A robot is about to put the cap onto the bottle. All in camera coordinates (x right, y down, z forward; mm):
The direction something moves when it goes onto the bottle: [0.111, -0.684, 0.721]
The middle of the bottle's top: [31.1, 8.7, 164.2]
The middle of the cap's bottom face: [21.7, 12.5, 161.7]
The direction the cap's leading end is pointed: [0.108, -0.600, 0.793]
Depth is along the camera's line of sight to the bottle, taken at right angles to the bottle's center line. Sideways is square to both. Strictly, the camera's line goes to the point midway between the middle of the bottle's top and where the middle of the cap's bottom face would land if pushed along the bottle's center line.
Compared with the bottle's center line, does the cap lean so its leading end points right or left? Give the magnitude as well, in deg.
1 degree left
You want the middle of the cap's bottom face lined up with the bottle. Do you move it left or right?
Right
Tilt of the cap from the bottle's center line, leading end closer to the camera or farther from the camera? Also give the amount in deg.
6 degrees farther
